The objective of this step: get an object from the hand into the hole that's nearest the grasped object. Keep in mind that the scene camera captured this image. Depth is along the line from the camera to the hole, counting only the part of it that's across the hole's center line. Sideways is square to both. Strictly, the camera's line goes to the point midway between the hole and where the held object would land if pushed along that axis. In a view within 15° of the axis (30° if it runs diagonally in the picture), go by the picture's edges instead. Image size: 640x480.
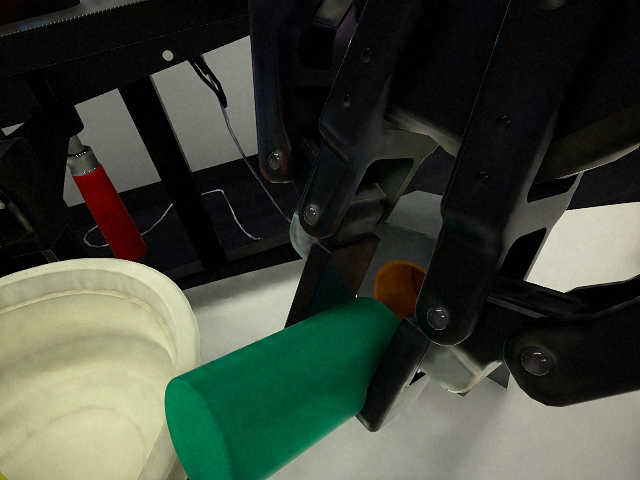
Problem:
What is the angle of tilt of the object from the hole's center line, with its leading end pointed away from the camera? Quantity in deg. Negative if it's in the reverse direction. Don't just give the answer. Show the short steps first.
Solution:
If it were straight, the object would be seen about 53° from end-on
It's seen about 46° from end-on
Its rear end leans 53 - 46 = 7° toward the camera, so its leading end points away from the camera
Answer: 7
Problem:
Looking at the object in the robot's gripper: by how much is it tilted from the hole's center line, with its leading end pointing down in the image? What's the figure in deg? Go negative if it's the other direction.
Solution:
2
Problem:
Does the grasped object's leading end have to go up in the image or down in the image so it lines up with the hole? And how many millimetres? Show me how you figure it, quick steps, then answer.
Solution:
Leading end at [372, 341], hole at [409, 305]
Gap along the axis ≈ 20.0 mm
Pushed straight in, it lands at [413, 314]
Its miss has a component of 9.8 px down in the image
Scale that way ≈ 3.11 px/mm
Offset = 9.8 / 3.11 = 3.2 mm
Answer: 3.2 mm up
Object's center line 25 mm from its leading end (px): [313, 375]
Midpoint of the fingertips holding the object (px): [344, 370]
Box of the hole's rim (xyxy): [376, 263, 448, 345]
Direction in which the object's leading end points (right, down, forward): [0.71, -0.20, 0.67]
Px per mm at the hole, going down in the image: 3.1
